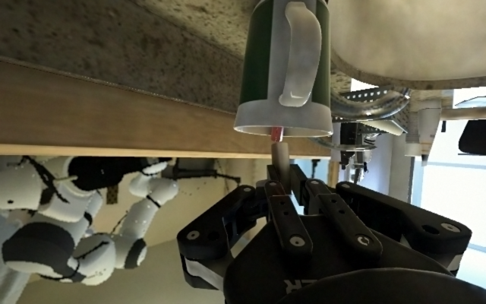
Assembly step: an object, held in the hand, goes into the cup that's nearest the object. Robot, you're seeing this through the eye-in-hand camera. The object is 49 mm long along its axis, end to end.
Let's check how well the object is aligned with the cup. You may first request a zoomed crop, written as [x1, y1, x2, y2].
[230, 80, 400, 250]
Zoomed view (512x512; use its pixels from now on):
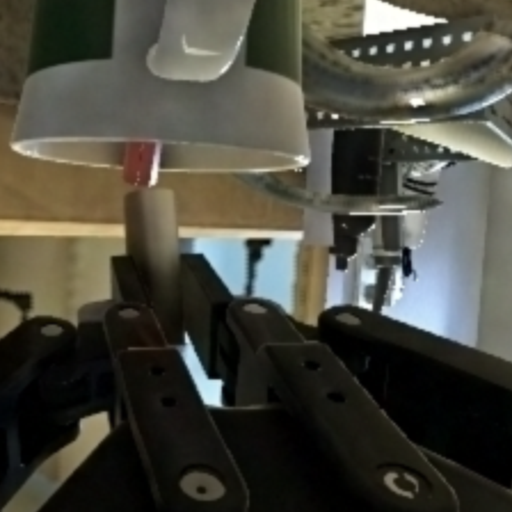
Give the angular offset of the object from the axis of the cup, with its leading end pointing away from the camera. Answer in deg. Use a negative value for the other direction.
10
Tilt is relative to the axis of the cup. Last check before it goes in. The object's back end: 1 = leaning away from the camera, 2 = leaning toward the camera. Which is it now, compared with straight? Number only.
2
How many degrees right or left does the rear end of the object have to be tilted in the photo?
8° left.
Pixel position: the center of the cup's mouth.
(151, 158)
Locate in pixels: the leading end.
(148, 193)
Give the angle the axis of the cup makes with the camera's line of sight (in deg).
84 deg
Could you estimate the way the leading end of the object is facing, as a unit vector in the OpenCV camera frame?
[-0.04, -0.98, 0.17]
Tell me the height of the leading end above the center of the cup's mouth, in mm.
11 mm
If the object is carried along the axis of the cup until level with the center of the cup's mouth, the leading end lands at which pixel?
(151, 157)
